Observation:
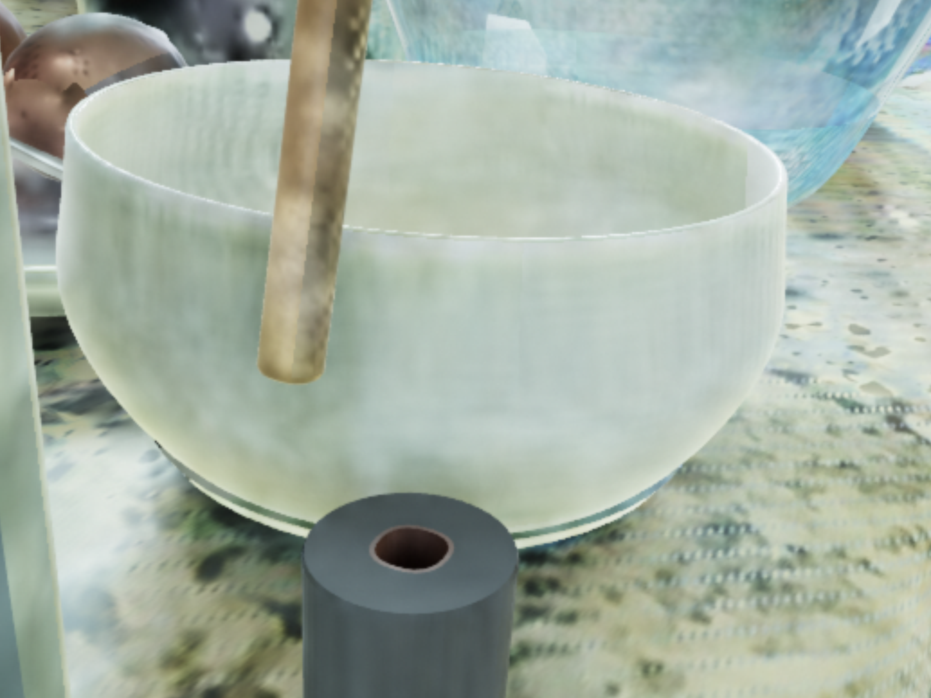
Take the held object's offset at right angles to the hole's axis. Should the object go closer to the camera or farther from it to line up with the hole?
Farther
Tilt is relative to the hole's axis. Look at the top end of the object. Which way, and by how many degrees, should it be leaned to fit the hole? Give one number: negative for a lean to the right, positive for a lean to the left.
+7°
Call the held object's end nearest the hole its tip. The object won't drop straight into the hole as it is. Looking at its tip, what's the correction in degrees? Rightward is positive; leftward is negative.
+7°
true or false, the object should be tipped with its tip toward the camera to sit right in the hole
false
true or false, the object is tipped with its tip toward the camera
true
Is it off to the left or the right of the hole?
left
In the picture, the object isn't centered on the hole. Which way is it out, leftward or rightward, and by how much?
Leftward, 11.0 mm
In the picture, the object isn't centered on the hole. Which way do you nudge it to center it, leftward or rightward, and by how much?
Rightward, 11.0 mm
